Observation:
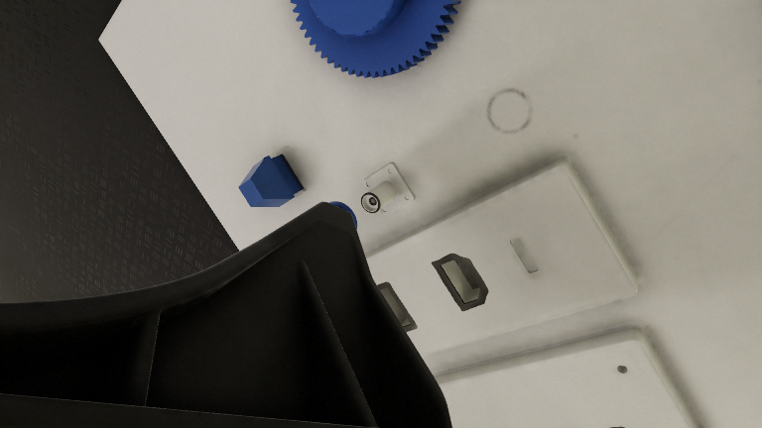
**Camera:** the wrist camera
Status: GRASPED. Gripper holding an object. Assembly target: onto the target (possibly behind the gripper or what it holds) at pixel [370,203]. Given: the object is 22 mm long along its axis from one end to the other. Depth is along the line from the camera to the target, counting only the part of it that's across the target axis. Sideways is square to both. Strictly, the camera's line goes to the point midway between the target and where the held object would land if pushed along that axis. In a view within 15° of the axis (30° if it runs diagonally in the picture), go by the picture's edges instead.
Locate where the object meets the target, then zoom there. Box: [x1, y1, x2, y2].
[290, 150, 390, 250]
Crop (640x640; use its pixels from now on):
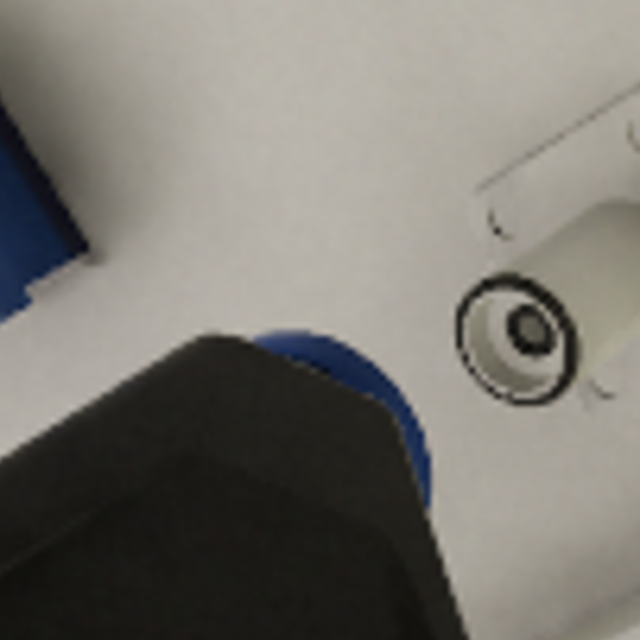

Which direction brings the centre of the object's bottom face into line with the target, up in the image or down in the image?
down

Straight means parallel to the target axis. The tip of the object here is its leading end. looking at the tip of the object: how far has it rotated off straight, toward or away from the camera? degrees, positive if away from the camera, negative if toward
+5°

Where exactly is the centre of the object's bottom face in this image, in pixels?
(314, 456)

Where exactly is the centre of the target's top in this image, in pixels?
(513, 344)

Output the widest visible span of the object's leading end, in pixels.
270 px

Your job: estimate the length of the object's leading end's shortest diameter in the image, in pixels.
221 px

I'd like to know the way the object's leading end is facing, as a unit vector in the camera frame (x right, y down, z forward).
[0.40, -0.31, 0.86]

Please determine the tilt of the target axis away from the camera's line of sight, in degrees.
36 degrees

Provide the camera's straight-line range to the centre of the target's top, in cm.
17.7 cm

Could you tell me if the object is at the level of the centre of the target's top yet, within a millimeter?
no

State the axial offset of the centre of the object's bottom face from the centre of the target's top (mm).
20.8 mm

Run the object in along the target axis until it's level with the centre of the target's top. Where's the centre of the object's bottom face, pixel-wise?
(499, 323)

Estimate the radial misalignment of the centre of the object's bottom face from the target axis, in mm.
1.5 mm
